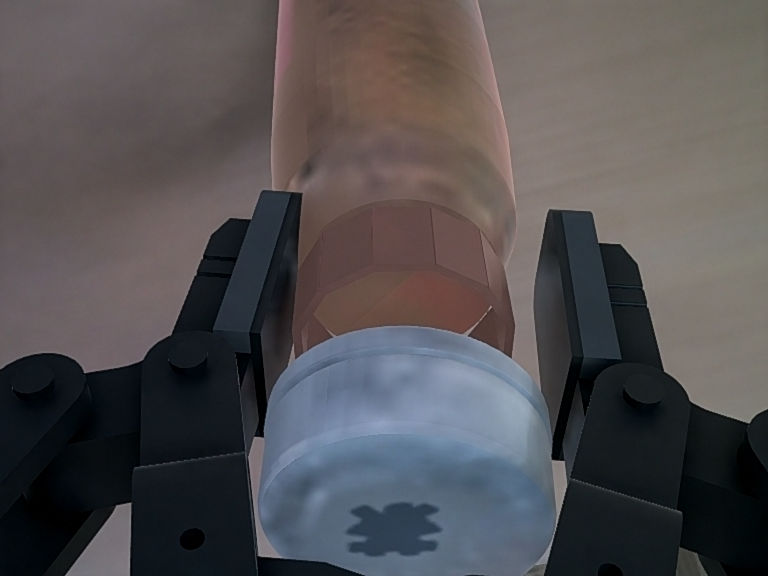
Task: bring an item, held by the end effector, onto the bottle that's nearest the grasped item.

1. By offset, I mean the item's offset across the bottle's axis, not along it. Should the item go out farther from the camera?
No

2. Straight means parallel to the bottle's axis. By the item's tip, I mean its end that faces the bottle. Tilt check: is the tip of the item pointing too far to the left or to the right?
right
